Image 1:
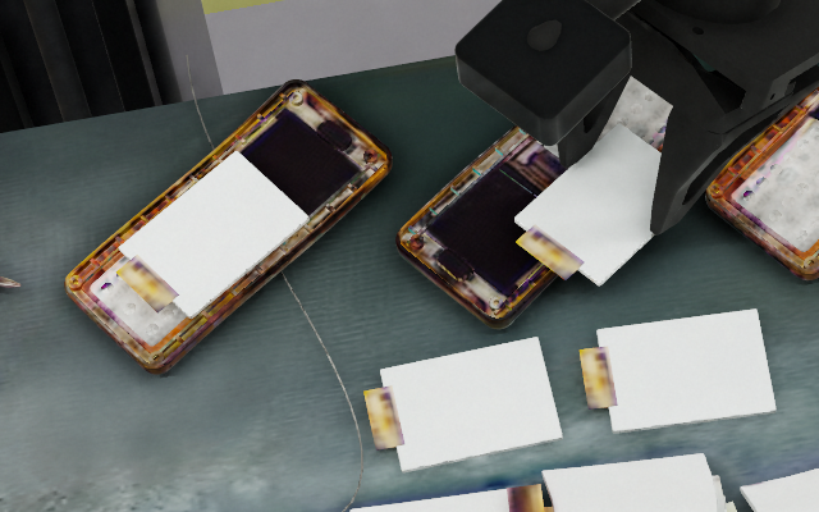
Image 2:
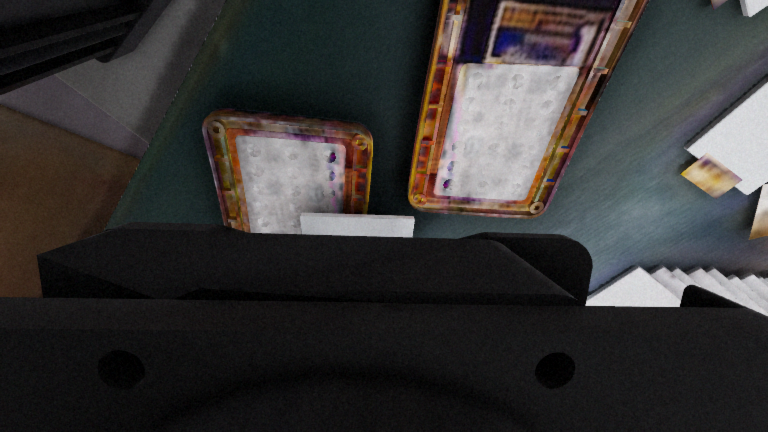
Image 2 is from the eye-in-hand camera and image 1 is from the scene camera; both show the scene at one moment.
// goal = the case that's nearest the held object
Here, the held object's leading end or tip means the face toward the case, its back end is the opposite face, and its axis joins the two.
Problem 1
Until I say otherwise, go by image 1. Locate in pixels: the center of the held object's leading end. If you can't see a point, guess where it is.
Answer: (609, 205)
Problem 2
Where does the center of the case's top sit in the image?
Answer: (558, 175)
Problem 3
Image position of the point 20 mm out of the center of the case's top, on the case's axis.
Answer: (556, 147)
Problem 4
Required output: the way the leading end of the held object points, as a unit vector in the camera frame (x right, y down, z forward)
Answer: [0.01, 0.55, 0.84]
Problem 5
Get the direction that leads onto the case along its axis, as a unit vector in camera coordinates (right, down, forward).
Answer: [0.07, 0.50, 0.86]
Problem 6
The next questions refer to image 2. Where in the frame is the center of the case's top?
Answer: (296, 259)
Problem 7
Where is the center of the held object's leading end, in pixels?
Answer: (356, 273)
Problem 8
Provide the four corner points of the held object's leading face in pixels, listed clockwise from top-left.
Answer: (300, 211), (414, 215), (399, 321), (309, 320)
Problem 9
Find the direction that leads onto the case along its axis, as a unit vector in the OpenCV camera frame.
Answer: [-0.03, -0.61, 0.79]
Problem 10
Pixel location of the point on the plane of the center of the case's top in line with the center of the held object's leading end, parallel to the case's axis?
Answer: (356, 261)
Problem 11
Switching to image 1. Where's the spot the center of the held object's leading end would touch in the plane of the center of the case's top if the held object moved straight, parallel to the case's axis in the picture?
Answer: (609, 214)
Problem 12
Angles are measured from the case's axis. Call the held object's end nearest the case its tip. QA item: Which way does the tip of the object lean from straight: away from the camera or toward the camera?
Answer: The tip leans 3° toward the camera.
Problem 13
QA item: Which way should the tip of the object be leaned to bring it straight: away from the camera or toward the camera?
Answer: The tip should be leaned 3° away from the camera.
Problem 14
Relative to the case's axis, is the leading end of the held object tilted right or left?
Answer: Left
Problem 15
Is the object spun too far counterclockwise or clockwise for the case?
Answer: Counterclockwise
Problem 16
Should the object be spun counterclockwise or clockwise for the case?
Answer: Clockwise
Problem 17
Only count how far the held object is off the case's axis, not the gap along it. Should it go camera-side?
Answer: No.
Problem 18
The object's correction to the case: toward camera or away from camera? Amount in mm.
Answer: Away from camera, 17.4 mm.
